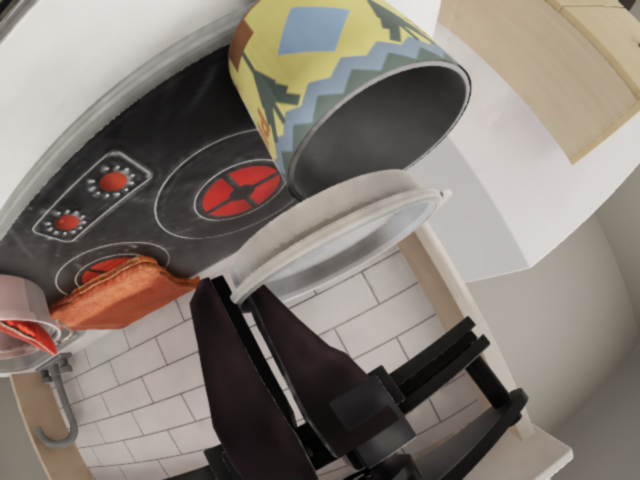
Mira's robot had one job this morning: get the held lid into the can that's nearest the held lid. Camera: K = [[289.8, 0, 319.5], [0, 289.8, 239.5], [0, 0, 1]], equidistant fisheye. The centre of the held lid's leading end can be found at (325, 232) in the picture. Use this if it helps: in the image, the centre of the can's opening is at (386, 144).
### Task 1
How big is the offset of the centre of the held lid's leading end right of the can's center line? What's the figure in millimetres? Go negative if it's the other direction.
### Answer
-28
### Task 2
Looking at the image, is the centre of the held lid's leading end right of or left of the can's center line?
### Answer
left
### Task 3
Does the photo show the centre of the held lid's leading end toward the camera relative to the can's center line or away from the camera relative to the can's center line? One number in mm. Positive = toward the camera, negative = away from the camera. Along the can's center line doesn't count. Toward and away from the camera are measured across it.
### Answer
0
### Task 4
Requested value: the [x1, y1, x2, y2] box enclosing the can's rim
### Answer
[294, 67, 465, 200]
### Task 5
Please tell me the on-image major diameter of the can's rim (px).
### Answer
200 px
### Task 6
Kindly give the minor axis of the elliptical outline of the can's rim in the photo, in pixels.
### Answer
88 px
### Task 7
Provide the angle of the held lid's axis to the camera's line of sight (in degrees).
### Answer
75°
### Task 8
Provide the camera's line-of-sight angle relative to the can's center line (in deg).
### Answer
66°
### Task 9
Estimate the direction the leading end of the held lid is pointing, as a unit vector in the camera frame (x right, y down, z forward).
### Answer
[-0.46, -0.86, 0.24]
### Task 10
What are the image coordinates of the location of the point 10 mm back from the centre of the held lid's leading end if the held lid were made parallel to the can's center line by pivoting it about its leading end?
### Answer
(341, 263)
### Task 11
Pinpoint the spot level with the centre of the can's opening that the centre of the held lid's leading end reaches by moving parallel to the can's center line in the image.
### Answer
(304, 194)
